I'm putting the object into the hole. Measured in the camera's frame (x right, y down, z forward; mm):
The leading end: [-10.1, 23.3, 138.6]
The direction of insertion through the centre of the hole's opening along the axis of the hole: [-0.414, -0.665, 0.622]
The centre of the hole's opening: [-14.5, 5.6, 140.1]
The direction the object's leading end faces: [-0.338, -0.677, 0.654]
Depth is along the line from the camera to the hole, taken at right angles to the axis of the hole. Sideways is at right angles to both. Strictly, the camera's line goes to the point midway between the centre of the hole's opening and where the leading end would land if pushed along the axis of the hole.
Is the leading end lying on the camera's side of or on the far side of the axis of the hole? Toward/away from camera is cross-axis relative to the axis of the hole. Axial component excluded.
far side
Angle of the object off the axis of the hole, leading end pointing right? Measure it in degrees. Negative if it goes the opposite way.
4
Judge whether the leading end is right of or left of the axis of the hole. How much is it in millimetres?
4.0 mm left
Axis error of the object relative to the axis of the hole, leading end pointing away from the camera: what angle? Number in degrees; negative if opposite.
2
